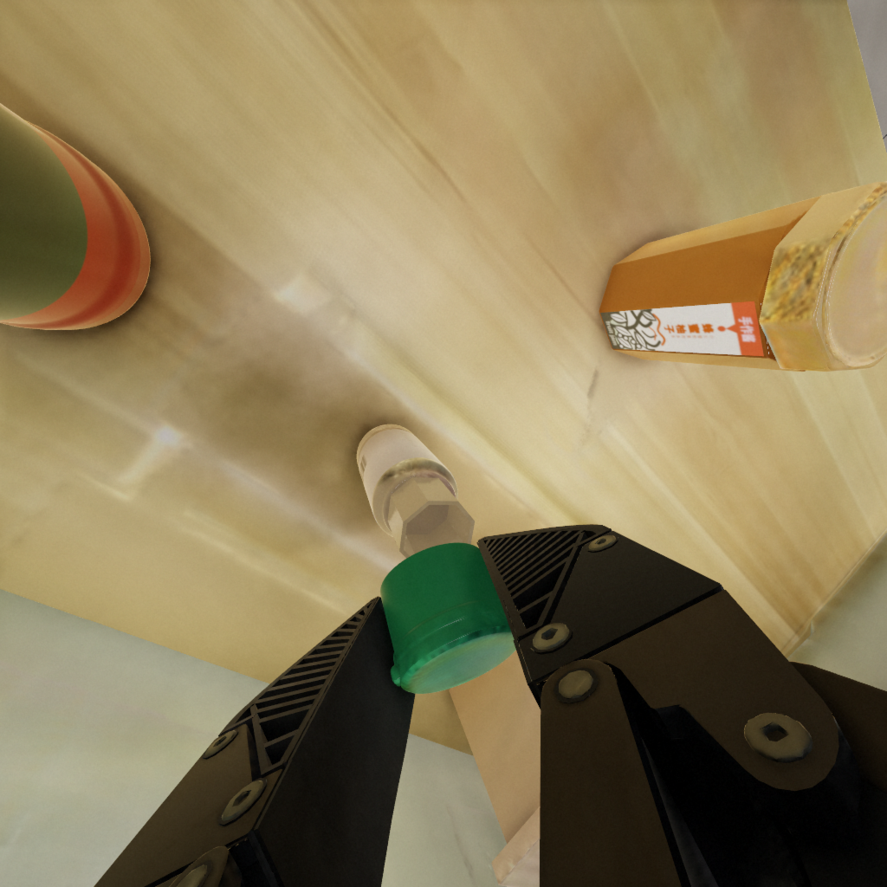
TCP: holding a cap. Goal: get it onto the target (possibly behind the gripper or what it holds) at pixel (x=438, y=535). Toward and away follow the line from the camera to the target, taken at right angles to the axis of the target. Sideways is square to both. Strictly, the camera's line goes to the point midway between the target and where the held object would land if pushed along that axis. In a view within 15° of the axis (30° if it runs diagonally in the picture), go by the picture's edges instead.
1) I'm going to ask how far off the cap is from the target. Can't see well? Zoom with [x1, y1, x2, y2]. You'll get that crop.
[280, 430, 530, 680]
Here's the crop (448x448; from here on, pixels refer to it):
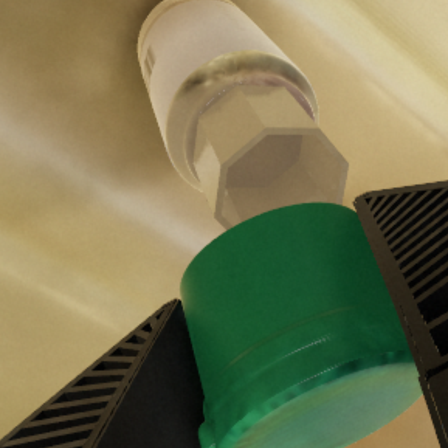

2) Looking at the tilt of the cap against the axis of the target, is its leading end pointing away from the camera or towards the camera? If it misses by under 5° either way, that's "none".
Towards

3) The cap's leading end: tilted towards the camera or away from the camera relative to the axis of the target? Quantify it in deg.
Towards, 24°
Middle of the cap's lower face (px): [275, 261]
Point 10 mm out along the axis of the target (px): [299, 217]
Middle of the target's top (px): [283, 190]
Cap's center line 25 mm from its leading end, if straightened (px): [327, 368]
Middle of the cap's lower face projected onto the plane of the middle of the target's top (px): [252, 214]
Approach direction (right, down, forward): [-0.31, -0.27, 0.91]

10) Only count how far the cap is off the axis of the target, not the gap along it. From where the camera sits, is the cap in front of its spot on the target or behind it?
behind

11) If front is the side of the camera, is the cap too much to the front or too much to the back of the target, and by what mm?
Too much to the back, 1.2 mm.
